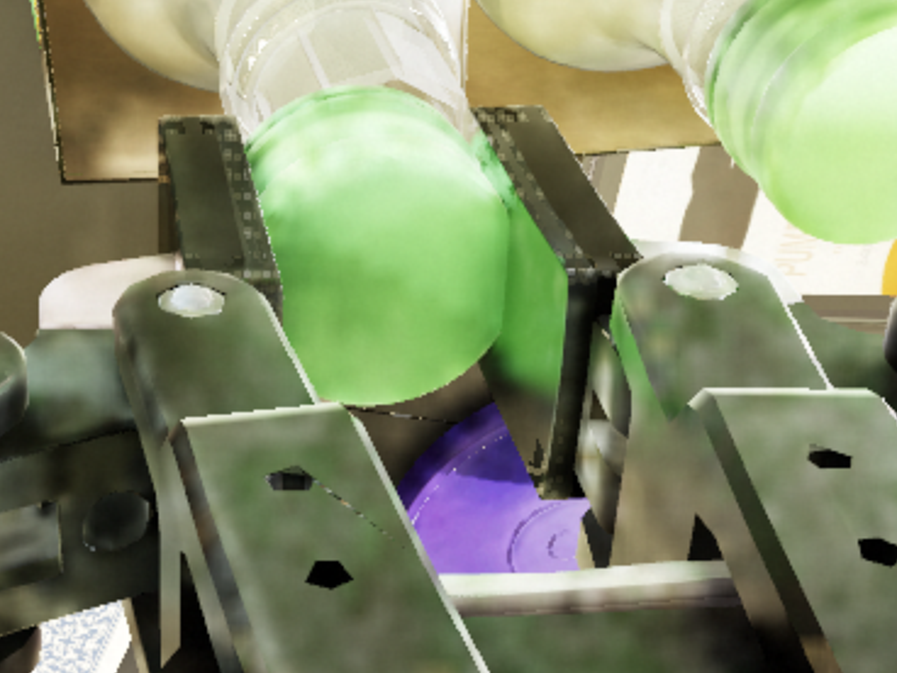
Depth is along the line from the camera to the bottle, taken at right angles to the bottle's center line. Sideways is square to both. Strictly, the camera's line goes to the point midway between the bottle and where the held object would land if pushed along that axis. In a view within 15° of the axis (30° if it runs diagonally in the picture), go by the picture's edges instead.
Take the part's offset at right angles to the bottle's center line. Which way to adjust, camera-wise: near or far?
Near.
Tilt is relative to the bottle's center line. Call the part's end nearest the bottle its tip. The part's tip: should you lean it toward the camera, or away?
toward
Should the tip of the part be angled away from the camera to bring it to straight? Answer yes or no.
no
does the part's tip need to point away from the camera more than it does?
no
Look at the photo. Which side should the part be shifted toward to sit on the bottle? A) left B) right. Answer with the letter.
B
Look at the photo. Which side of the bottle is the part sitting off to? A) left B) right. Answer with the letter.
A
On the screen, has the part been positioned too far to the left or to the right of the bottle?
It has been positioned too far to the left.
